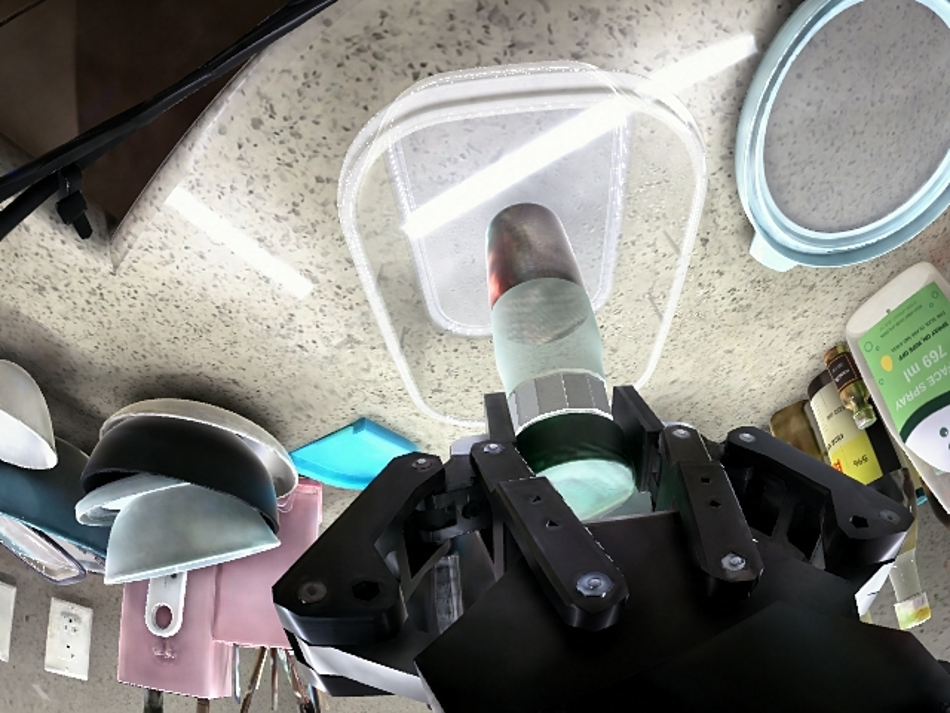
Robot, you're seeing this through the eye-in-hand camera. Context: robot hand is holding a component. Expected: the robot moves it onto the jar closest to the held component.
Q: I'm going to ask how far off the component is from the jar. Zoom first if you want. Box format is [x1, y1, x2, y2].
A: [460, 330, 650, 520]
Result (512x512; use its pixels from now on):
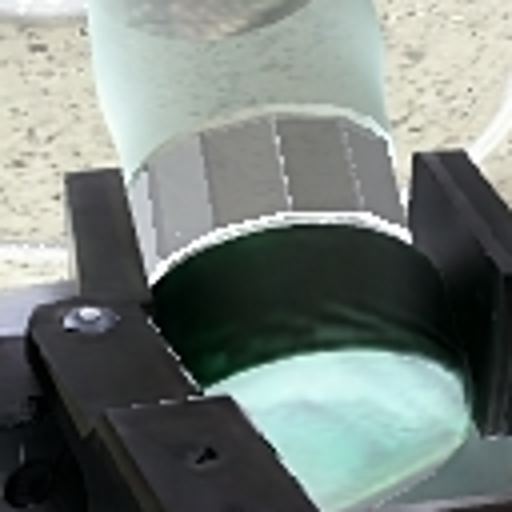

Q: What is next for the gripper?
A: Tilt the component's back end 12° further from the camera, pivoting on its leading end. Shift the component 3.0 mm further from the camera. Then guide it straight on.
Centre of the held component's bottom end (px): [285, 330]
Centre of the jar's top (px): [280, 279]
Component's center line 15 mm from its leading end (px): [305, 431]
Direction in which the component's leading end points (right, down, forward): [-0.04, -0.67, 0.74]
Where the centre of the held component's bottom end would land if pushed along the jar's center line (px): [274, 270]
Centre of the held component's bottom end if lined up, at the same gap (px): [291, 339]
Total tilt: 12°
